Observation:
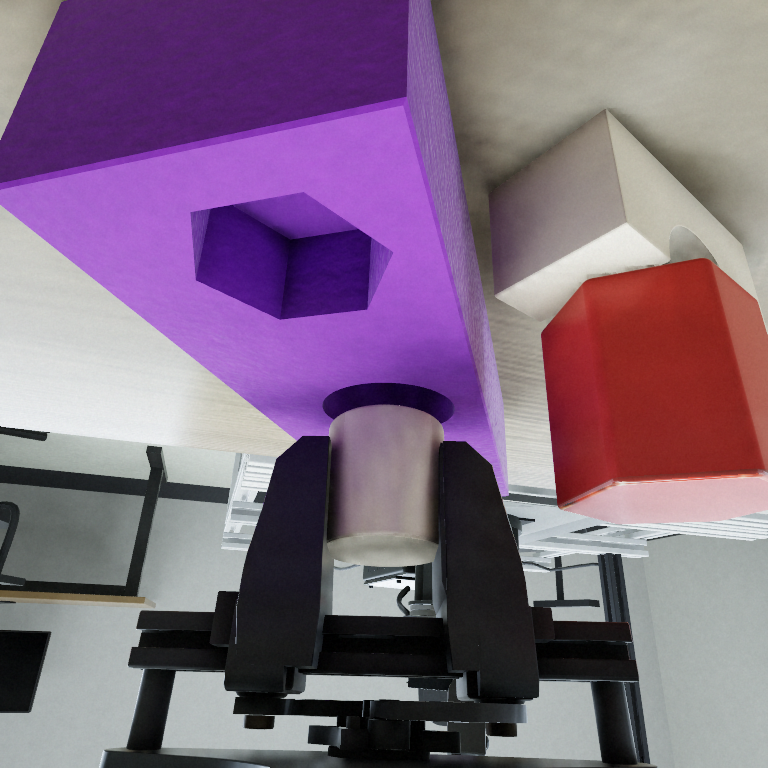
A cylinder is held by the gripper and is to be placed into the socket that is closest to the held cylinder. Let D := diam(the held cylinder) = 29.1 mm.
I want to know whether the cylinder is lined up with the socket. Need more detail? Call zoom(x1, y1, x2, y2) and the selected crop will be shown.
zoom(300, 290, 580, 570)
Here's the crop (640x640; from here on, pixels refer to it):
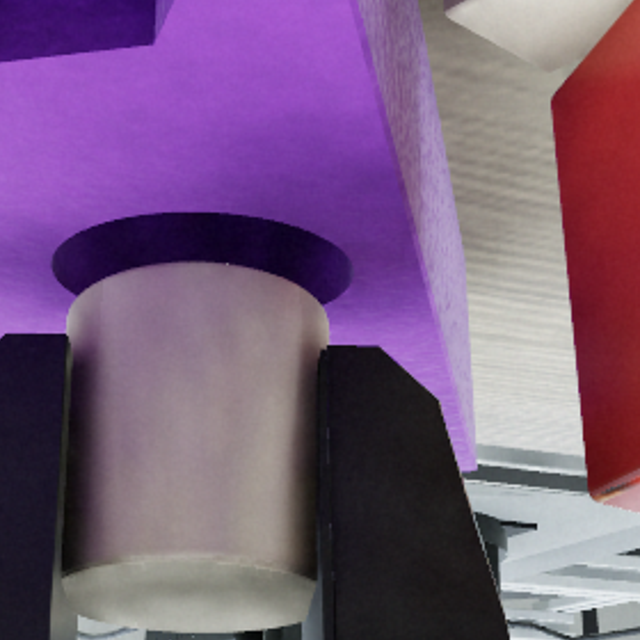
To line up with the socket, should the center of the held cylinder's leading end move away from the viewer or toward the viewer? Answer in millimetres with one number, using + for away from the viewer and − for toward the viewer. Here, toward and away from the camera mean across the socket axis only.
-2
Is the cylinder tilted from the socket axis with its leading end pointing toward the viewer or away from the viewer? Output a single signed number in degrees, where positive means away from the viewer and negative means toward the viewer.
7
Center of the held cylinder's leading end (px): (197, 321)
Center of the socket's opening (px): (202, 274)
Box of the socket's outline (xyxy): [52, 211, 353, 324]
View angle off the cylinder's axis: 64°
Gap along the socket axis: 5 mm
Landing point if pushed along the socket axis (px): (199, 280)
